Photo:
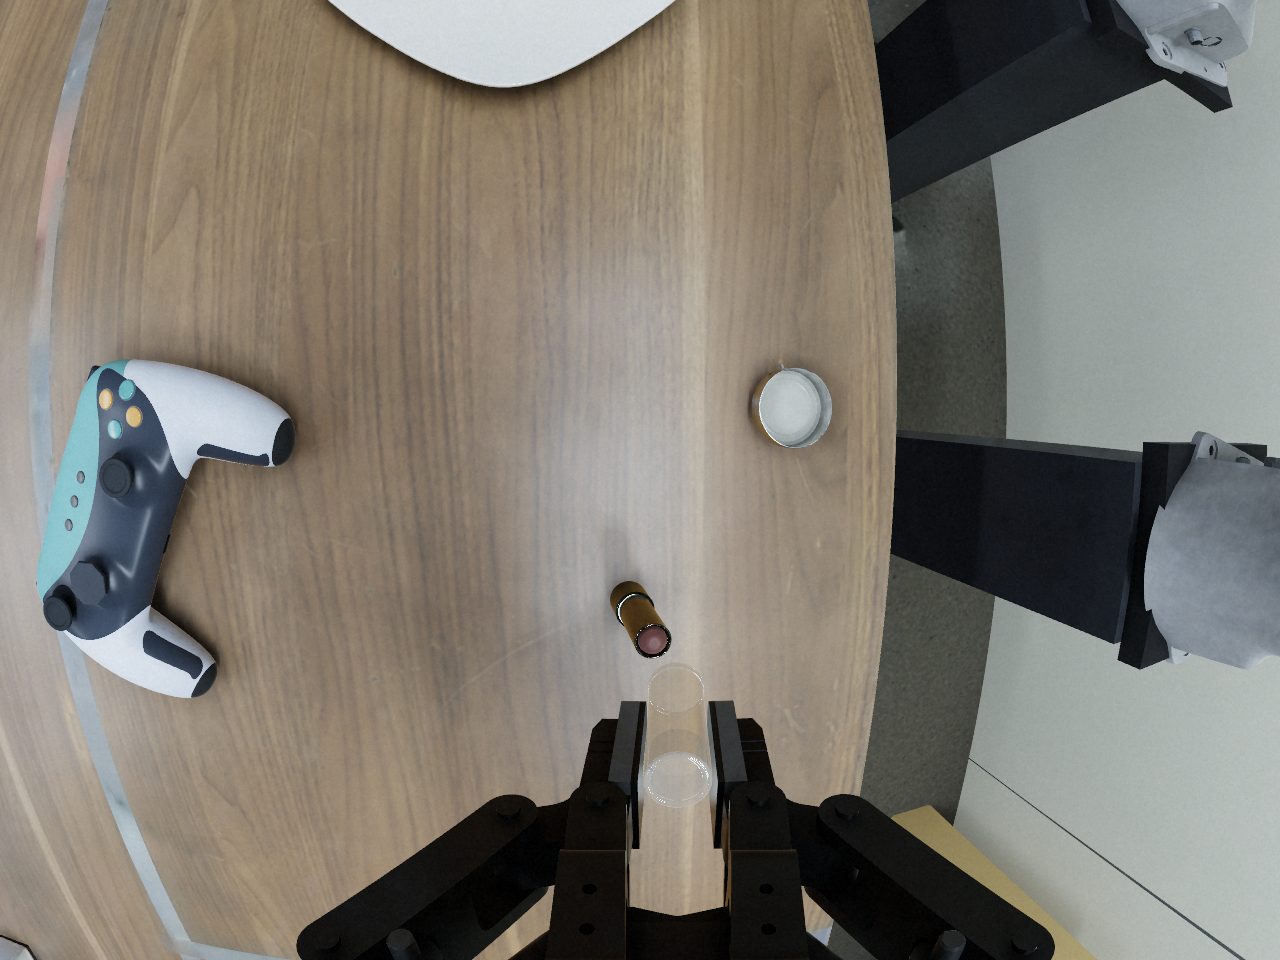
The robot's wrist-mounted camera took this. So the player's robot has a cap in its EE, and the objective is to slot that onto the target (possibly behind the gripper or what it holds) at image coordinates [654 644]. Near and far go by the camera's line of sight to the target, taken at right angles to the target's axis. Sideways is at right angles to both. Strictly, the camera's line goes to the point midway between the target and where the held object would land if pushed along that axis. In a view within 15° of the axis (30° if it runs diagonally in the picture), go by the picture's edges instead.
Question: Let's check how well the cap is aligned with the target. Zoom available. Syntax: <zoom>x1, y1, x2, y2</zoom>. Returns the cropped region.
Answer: <zoom>590, 590, 750, 750</zoom>
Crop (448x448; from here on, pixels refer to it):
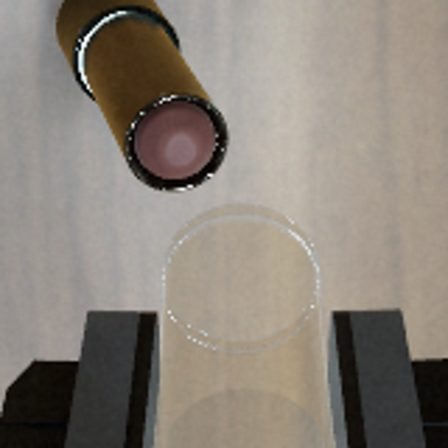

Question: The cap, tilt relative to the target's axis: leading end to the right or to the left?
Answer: right

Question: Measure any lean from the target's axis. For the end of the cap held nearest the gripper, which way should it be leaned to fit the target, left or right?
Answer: right

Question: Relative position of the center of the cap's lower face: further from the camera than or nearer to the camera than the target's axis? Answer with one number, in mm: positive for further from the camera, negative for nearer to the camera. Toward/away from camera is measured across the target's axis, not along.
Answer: -4.0

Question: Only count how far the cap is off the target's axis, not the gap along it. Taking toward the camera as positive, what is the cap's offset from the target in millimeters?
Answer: 4.0 mm
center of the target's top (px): (181, 151)
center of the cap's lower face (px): (240, 273)
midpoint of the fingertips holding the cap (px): (245, 429)
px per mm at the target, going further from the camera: 6.5
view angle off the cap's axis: 27 deg
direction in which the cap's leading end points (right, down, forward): [0.04, -0.14, 0.99]
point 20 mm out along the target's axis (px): (213, 206)
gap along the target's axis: 46.7 mm
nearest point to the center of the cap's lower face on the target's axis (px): (265, 293)
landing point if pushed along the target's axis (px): (160, 133)
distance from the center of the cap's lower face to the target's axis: 4.2 mm
